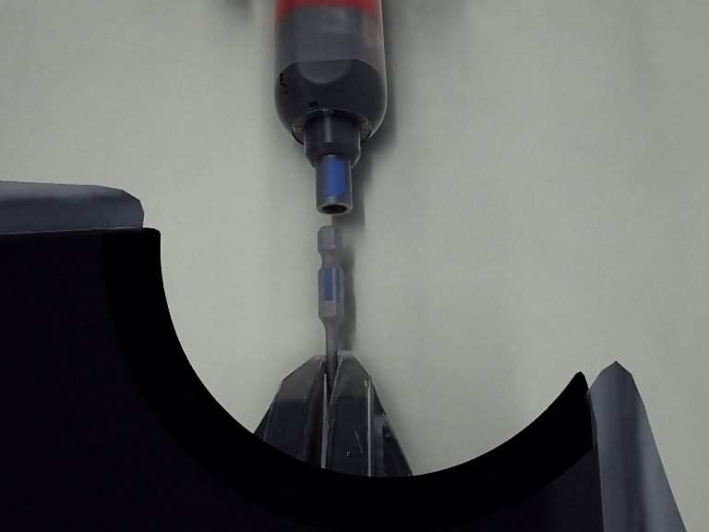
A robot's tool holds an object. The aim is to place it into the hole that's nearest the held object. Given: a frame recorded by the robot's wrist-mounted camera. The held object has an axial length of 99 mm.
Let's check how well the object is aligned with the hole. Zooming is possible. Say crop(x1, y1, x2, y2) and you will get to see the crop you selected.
crop(230, 180, 390, 340)
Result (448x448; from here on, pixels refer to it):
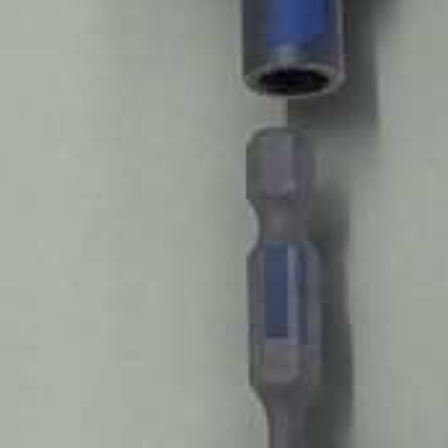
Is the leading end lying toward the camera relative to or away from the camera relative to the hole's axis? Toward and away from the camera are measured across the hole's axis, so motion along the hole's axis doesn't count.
away
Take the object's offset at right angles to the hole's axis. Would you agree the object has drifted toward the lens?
No
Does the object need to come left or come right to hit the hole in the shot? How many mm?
Right, 1.6 mm
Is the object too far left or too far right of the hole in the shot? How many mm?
Left, 1.6 mm
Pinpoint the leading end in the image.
[279, 134]
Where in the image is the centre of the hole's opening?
[293, 82]
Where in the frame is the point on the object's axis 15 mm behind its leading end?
[282, 278]
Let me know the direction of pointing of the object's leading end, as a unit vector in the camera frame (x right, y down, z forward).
[-0.03, -0.98, 0.21]
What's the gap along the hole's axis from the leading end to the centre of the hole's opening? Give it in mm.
4.9 mm
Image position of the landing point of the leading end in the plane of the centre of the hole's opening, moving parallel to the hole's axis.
[278, 88]
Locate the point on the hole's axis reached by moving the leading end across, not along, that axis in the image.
[295, 128]
